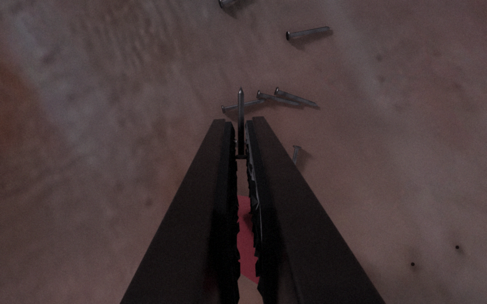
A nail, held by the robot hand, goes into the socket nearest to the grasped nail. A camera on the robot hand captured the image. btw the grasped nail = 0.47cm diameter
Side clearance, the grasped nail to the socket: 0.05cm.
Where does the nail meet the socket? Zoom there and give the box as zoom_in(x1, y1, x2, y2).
zoom_in(120, 40, 340, 260)
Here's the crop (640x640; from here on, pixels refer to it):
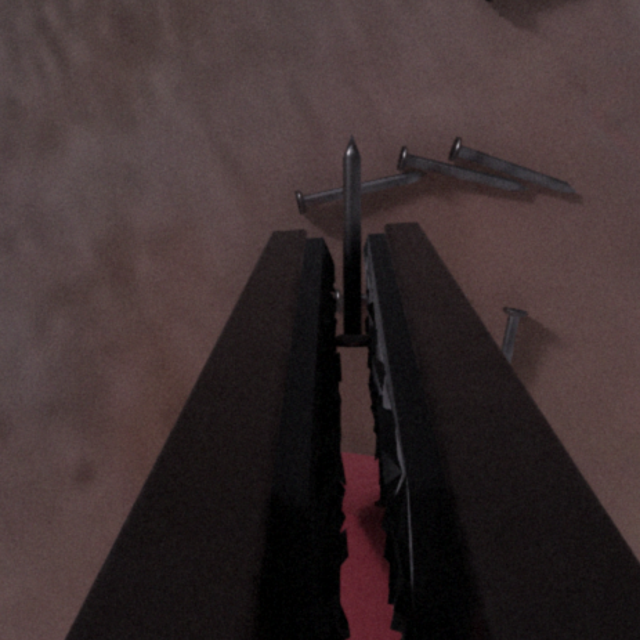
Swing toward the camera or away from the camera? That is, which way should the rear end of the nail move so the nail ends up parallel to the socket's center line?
Away
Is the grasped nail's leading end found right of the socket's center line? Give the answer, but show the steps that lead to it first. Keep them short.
Leading end at [352, 345], socket at [396, 500]
Gap along the axis ≈ 19.5 mm
Pushed straight in, it lands at [376, 510]
Its miss has a component of 21.7 px left
Scale that way ≈ 8.41 px/mm
Offset = 21.7 / 8.41 = 2.6 mm
So: No
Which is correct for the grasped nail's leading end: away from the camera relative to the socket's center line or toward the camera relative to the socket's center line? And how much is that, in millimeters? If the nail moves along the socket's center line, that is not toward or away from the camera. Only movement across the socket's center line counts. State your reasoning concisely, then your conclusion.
Leading end at [352, 345], socket at [396, 500]
Gap along the axis ≈ 19.5 mm
Pushed straight in, it lands at [376, 510]
Its miss has a component of 6.6 px toward the camera
Scale that way ≈ 2.12 px/mm
Offset = 6.6 / 2.12 = 3.1 mm
So: 3.1 mm toward
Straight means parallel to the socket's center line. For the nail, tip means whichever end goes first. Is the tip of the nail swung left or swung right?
It's swung left.
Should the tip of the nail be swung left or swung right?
It should be swung right.
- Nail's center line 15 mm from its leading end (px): [352, 215]
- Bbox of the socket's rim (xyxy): [373, 494, 419, 507]
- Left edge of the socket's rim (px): [373, 504]
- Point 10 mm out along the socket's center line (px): [385, 419]
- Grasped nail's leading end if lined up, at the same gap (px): [374, 341]
